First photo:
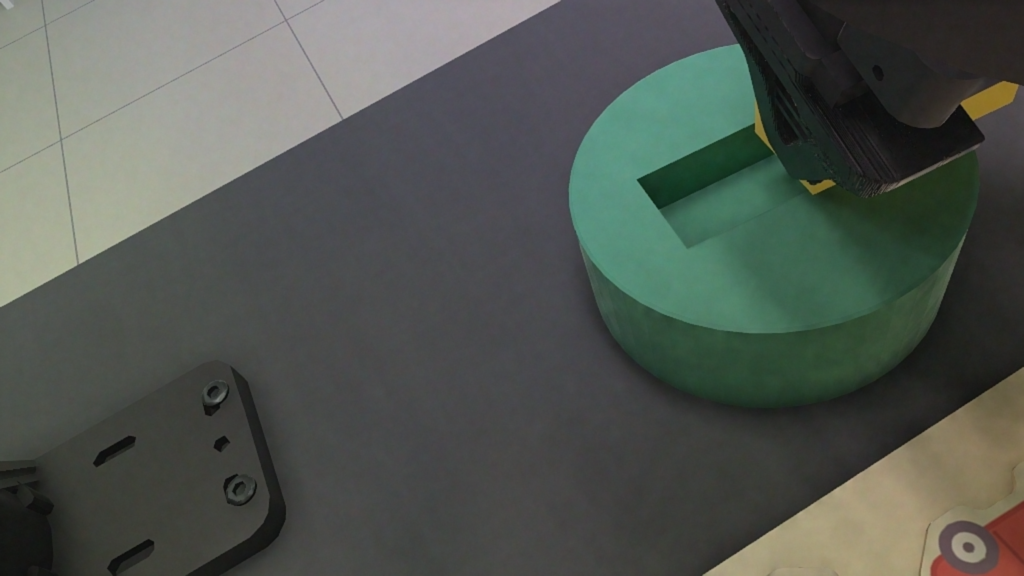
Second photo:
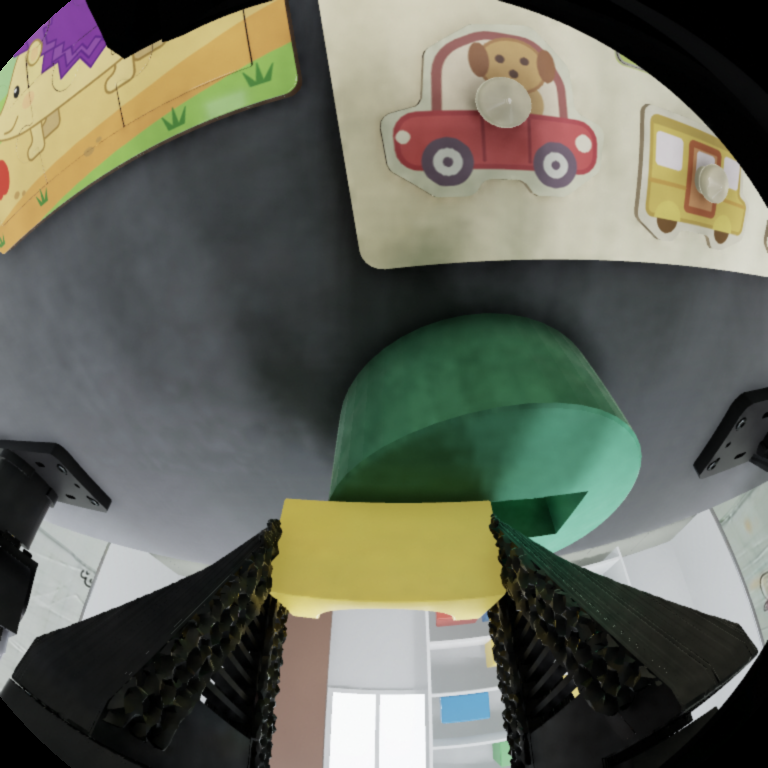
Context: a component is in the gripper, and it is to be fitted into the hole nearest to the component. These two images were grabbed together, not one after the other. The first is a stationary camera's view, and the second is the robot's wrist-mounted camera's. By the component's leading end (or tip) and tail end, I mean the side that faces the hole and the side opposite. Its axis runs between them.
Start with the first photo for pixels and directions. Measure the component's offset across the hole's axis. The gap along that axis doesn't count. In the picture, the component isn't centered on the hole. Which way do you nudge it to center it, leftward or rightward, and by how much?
Leftward, 29 mm

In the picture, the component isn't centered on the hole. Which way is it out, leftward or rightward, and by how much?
Rightward, 29 mm

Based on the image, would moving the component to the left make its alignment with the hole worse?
No

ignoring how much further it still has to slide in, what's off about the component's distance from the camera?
it's too far
